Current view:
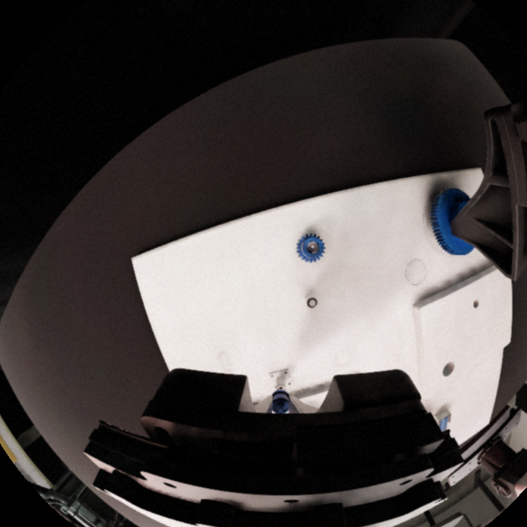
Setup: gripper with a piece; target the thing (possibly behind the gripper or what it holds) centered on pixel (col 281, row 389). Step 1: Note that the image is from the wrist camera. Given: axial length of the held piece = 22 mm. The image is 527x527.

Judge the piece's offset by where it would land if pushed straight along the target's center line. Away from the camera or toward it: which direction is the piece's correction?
Away from the camera.

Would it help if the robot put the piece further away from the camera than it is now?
Yes

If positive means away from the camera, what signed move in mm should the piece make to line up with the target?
+4 mm

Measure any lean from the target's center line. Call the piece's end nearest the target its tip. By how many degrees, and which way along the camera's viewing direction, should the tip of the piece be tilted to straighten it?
12° toward the camera
